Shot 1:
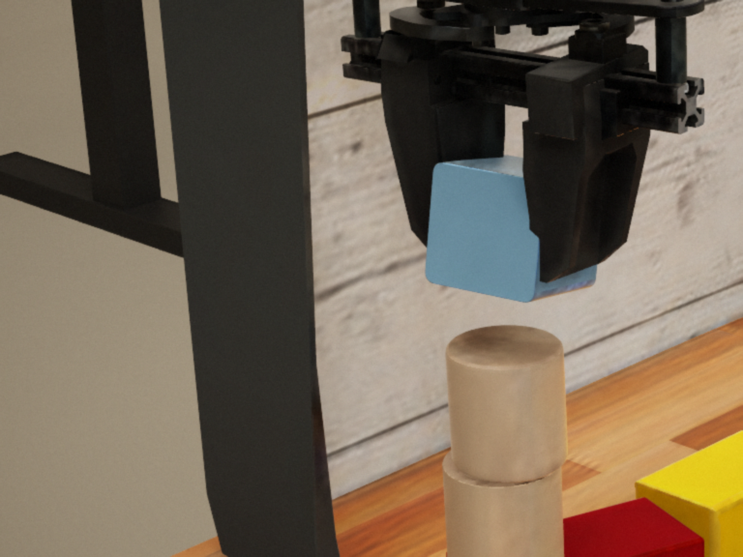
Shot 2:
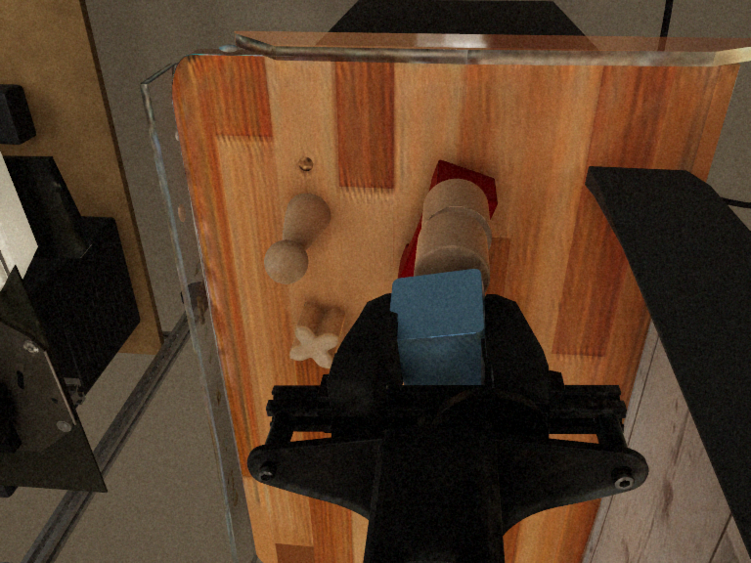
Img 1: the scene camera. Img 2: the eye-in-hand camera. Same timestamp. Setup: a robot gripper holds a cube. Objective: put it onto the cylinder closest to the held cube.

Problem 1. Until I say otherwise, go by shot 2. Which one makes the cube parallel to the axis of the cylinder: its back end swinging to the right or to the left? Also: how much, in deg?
Left, 1°

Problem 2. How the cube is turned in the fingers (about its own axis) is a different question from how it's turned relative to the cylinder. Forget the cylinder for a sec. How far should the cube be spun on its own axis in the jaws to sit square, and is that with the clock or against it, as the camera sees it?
8 degrees with the clock

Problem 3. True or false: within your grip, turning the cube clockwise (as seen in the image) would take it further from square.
False

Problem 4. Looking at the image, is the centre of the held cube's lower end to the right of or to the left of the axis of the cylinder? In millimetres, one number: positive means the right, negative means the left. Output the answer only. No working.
-3

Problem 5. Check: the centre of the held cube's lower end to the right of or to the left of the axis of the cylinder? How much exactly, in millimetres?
Left, 3 mm

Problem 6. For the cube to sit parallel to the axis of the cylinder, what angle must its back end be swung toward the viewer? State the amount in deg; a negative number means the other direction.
11
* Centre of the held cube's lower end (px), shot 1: (510, 285)
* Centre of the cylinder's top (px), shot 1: (503, 344)
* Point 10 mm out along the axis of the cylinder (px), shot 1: (502, 305)
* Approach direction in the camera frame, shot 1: [0.06, 0.94, 0.34]
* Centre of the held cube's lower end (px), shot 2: (443, 303)
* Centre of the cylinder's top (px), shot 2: (451, 279)
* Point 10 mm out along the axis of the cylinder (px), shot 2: (451, 294)
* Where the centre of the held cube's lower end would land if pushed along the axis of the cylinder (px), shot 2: (444, 279)
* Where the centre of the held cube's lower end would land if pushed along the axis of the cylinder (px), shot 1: (512, 346)

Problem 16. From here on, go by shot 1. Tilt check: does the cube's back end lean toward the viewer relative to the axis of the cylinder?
No

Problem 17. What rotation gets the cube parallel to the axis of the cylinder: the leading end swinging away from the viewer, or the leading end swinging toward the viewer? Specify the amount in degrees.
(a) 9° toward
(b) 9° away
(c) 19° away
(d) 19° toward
b

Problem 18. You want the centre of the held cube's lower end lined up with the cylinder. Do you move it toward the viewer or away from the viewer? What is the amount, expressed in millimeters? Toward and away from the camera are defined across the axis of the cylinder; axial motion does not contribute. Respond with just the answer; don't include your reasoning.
Away, 2 mm

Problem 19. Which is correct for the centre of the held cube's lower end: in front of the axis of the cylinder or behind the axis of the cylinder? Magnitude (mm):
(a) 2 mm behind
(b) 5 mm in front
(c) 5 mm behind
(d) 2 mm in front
d
